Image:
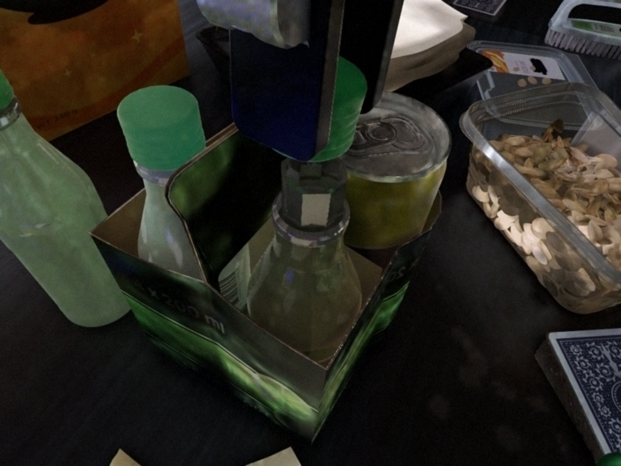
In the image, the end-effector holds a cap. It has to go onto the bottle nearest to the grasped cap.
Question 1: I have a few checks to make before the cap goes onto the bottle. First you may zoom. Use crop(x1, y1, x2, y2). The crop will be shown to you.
crop(230, 90, 380, 240)
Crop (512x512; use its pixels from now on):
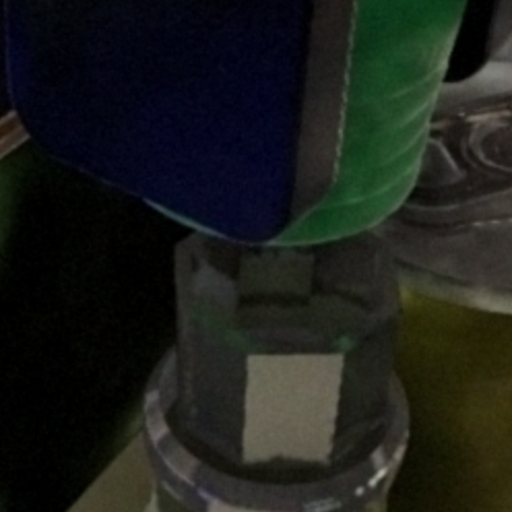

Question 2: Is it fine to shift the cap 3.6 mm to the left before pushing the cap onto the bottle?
No. That move goes the wrong way. Tilt the cap's top 7.5° to the left and 2.1° nearer to the camera, pivoting on its lower end. Shift the cap 3.6 mm to the right. Then guide it straight on.
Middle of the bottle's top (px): (287, 275)
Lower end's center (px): (251, 151)
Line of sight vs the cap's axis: 55.0°
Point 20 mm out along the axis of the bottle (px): (302, 77)
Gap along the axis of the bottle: 13.5 mm
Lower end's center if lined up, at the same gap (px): (297, 147)
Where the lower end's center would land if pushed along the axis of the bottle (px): (245, 280)
